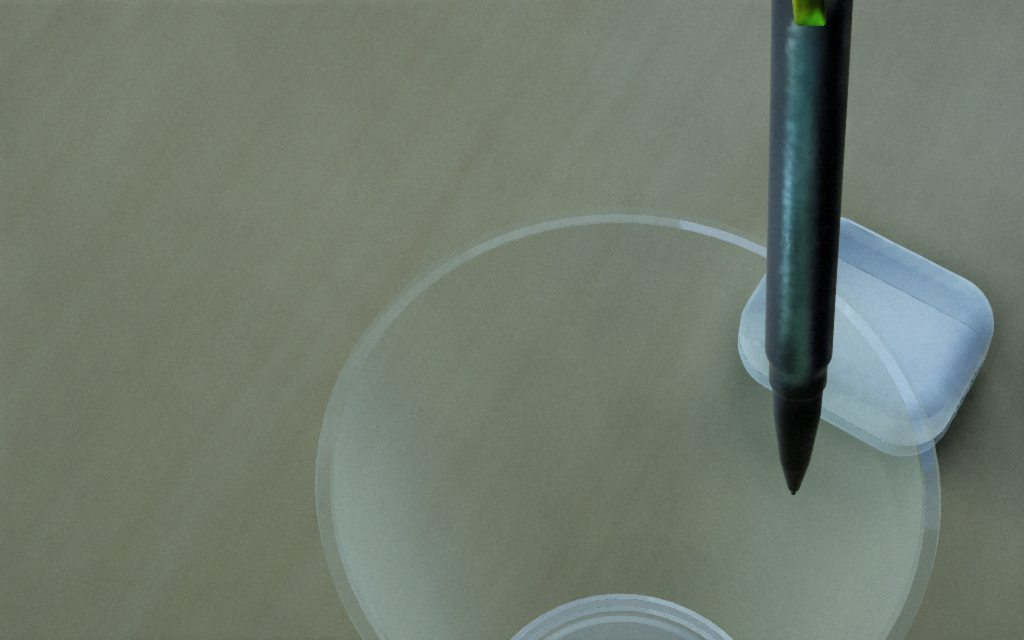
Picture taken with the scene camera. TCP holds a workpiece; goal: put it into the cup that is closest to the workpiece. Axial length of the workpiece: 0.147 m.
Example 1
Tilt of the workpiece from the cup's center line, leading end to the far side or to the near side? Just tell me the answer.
Near side
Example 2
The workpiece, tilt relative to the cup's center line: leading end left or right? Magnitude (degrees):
Right, 5°
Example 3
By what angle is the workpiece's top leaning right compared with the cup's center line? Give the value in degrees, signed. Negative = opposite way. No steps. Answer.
-5
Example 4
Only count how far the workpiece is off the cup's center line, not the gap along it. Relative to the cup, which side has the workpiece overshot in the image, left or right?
Right
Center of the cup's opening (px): [625, 465]
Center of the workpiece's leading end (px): [793, 493]
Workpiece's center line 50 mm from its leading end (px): [797, 252]
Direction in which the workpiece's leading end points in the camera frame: [0.10, 0.67, 0.73]
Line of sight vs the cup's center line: 29°
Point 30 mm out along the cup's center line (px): [628, 357]
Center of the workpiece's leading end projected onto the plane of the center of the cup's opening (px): [791, 501]
